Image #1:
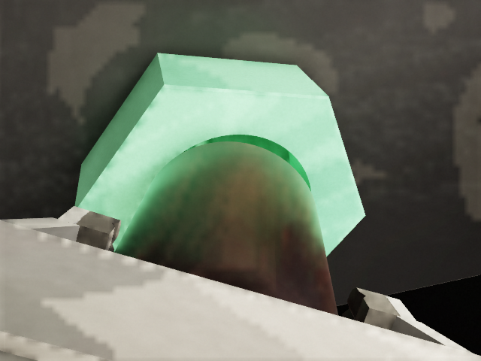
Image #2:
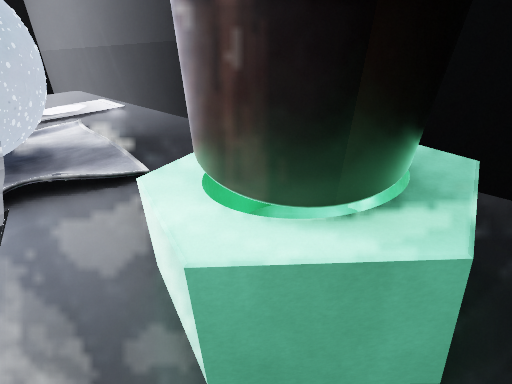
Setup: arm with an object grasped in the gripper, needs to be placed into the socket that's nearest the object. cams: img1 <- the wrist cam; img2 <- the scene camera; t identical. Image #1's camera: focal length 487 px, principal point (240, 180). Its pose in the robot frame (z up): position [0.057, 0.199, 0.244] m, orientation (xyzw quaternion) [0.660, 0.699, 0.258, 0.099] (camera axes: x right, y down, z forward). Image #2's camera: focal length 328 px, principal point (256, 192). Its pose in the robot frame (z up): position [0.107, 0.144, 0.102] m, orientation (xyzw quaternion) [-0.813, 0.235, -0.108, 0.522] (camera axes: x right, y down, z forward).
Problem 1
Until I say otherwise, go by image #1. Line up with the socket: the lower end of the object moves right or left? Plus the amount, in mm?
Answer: right, 2.5 mm

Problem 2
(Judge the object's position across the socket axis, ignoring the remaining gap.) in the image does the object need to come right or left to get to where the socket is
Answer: right

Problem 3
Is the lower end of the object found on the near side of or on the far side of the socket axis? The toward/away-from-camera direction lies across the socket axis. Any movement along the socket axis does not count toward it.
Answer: near side

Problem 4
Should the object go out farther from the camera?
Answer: Yes

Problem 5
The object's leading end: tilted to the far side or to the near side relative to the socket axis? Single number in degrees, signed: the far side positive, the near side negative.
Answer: 10

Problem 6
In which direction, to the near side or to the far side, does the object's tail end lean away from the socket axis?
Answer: near side

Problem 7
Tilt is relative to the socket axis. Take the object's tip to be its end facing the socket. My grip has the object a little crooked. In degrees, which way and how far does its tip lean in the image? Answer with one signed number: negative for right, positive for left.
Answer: -12°

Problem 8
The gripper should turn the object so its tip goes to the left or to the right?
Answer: So the tip goes to the left.
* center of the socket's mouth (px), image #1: (230, 214)
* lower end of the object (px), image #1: (229, 227)
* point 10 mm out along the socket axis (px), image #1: (234, 226)
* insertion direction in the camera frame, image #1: [-0.20, -0.49, 0.85]
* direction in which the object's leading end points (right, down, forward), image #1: [0.05, -0.41, 0.91]
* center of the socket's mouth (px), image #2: (302, 169)
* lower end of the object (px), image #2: (300, 138)
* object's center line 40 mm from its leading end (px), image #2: (311, 28)
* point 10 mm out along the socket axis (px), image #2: (302, 146)
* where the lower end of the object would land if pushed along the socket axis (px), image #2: (301, 173)
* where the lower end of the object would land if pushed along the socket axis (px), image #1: (223, 209)

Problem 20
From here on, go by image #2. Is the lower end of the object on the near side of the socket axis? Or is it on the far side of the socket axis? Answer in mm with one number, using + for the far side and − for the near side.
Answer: -5.3

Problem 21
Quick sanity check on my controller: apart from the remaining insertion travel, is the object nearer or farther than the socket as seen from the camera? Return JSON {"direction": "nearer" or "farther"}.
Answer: {"direction": "nearer"}

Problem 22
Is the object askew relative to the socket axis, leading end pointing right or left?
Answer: left

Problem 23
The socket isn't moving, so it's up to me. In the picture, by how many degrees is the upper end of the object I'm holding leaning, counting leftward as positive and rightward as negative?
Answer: -5°
